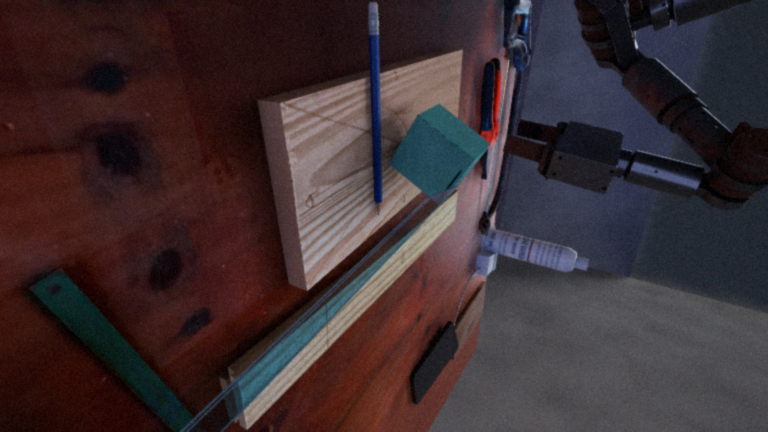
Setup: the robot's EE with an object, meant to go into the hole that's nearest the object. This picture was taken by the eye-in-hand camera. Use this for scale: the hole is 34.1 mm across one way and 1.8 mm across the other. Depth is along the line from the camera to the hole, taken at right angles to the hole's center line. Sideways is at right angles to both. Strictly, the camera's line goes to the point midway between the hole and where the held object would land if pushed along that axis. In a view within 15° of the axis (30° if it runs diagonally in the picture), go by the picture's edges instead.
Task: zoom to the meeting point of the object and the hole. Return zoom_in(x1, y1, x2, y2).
zoom_in(360, 130, 480, 250)
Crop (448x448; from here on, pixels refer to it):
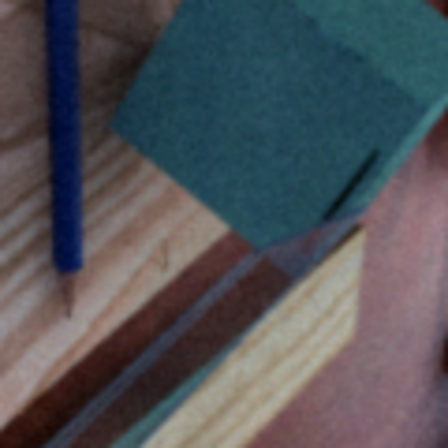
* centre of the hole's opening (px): [338, 203]
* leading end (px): [309, 229]
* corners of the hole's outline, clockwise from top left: [375, 148], [381, 153], [303, 254], [298, 249]
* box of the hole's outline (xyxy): [298, 148, 381, 254]
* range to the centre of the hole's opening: 34.6 cm
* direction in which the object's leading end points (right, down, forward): [0.50, -0.43, 0.75]
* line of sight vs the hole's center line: 31°
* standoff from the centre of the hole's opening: 13.8 mm
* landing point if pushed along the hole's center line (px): [332, 207]
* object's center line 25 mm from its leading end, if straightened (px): [263, 273]

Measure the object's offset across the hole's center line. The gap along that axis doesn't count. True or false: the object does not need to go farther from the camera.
True

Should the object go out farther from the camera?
No

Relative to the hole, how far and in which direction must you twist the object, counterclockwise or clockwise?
Twist it 26° counterclockwise.
